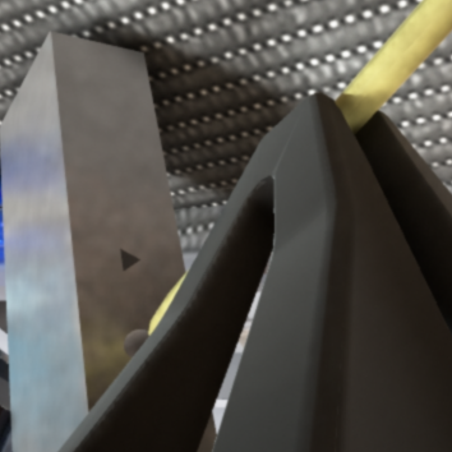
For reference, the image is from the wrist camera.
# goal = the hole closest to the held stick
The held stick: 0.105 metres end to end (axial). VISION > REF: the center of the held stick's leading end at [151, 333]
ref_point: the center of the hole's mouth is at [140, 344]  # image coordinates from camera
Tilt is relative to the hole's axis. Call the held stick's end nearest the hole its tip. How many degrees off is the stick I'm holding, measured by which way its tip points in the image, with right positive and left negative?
-2°
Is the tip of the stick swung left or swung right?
It's swung left.
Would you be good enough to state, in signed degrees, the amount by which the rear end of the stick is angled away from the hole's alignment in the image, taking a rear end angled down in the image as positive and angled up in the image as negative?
-16°
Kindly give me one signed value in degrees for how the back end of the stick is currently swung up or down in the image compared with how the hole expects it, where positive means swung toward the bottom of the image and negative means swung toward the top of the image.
-16°
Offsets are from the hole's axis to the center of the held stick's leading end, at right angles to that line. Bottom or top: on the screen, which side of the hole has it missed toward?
top
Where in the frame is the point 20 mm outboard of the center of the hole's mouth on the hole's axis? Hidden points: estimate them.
[191, 312]
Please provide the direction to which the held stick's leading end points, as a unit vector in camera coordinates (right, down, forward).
[-0.56, 0.69, 0.46]
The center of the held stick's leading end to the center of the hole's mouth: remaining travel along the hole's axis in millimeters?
4.8 mm
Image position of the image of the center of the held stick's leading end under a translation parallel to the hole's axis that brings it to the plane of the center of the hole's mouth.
[140, 340]
